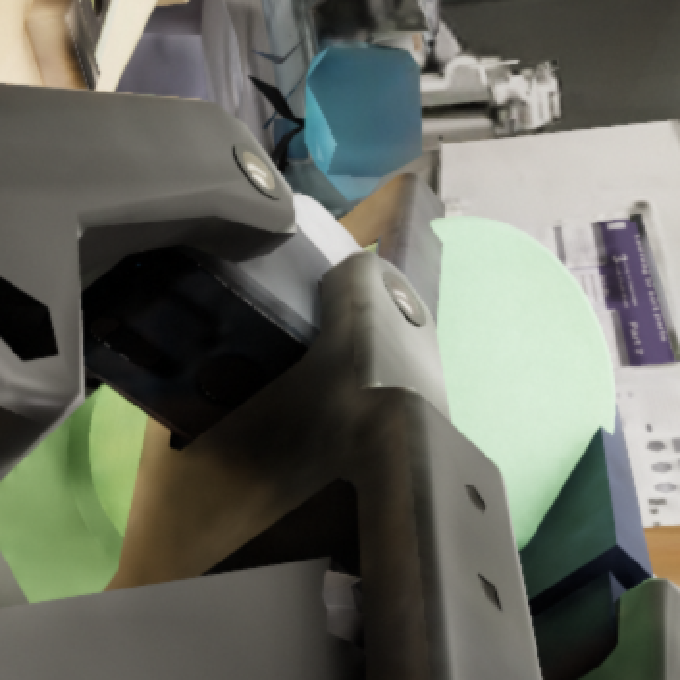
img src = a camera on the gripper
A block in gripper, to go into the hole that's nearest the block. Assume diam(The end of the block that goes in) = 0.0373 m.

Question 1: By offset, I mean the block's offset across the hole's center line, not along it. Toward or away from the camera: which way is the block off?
Toward the camera

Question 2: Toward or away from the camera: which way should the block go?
Away from the camera

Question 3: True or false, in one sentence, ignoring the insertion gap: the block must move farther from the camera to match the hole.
True, it must move farther from the camera.

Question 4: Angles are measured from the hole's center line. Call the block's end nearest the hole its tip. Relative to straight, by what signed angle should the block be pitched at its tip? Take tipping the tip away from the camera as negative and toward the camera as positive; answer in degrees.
+11°

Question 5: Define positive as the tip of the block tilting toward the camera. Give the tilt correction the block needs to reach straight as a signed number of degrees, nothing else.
11

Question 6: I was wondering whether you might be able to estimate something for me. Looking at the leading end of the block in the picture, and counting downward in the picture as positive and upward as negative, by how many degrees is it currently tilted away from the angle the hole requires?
+3°

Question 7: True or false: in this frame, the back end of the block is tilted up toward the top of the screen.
True
